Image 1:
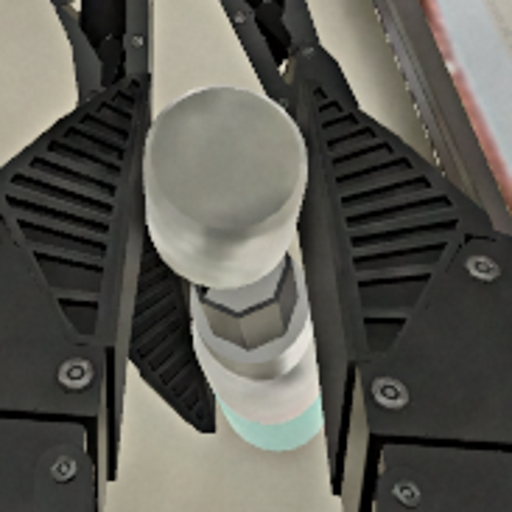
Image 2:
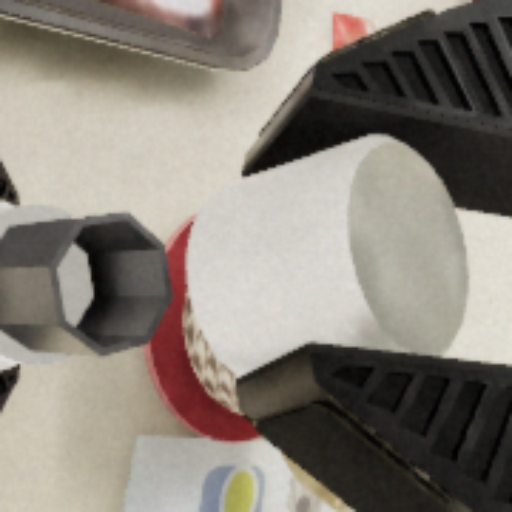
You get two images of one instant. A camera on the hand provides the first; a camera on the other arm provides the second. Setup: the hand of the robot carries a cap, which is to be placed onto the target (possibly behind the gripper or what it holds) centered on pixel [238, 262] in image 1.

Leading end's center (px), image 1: [220, 210]
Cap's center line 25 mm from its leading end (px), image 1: [225, 155]
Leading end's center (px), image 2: [265, 282]
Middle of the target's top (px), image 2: [115, 282]
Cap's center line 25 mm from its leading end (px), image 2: [409, 249]
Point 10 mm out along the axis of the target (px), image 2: [151, 282]
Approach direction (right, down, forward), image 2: [-0.75, 0.02, 0.66]
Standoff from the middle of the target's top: 33.7 mm
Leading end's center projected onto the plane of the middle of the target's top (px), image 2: [127, 284]
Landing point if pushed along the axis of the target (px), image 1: [239, 273]
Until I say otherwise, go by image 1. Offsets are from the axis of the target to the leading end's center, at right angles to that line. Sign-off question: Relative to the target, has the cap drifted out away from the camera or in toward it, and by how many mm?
In toward the camera, 2.5 mm
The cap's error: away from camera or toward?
Toward the camera.
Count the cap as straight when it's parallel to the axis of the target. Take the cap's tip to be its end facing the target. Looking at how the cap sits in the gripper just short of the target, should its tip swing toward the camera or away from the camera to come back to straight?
Its tip should swing 4° toward the camera.
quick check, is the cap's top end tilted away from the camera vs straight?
no
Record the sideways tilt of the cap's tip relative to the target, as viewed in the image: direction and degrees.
Left, 9°
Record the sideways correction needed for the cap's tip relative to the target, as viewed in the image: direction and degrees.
Right, 9°
